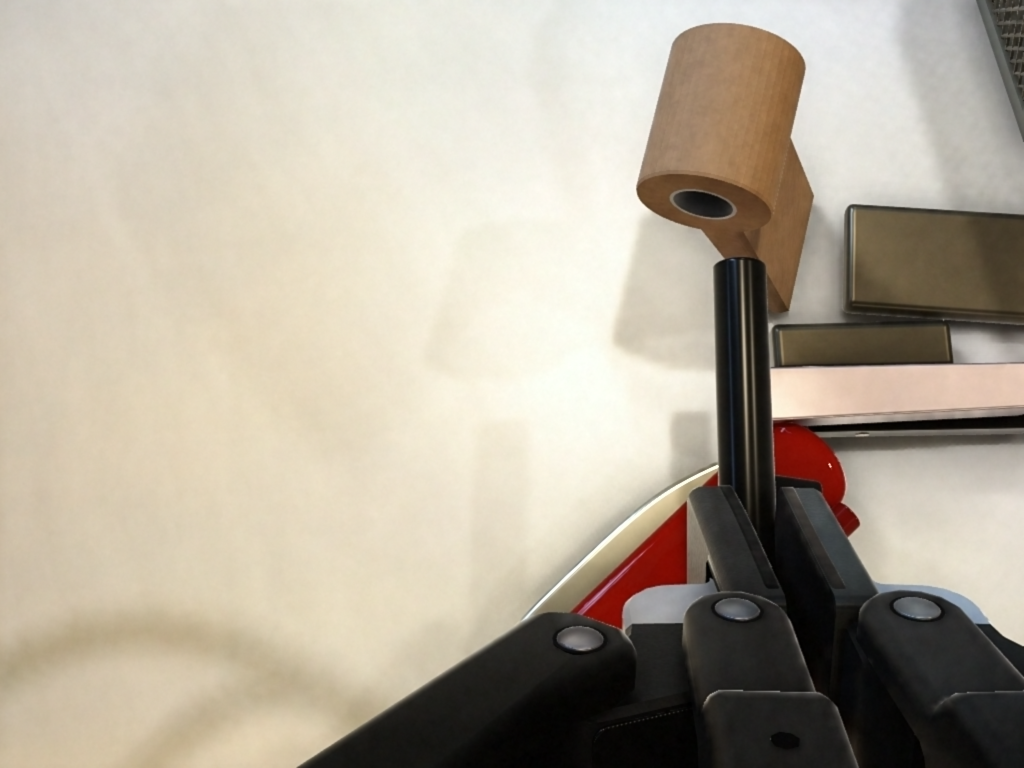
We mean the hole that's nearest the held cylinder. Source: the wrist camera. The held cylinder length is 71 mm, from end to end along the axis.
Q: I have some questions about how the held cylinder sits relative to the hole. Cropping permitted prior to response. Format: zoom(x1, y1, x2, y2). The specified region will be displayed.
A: zoom(530, 30, 930, 430)
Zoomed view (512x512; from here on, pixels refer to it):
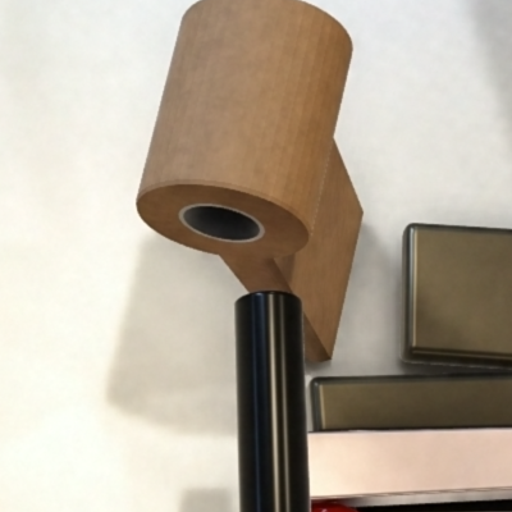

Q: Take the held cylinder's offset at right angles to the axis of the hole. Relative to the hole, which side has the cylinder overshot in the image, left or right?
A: Right

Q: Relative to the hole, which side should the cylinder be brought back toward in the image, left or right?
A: Left

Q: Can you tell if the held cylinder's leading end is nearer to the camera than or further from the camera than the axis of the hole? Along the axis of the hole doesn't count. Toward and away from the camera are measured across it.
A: nearer

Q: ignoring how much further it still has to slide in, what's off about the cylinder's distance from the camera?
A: it's too close

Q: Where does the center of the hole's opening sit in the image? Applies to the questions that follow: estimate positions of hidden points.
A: [221, 223]

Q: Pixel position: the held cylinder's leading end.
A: [267, 301]

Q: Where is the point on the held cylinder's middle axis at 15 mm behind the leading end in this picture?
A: [271, 413]

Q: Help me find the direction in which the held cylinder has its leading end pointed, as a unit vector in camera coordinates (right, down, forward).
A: [0.02, -0.97, 0.23]

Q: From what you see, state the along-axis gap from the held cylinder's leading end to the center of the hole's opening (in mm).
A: 10.6

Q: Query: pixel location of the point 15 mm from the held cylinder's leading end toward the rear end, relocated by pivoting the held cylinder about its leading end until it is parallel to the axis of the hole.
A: [242, 410]

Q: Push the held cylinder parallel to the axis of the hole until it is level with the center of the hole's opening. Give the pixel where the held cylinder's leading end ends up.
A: [284, 225]
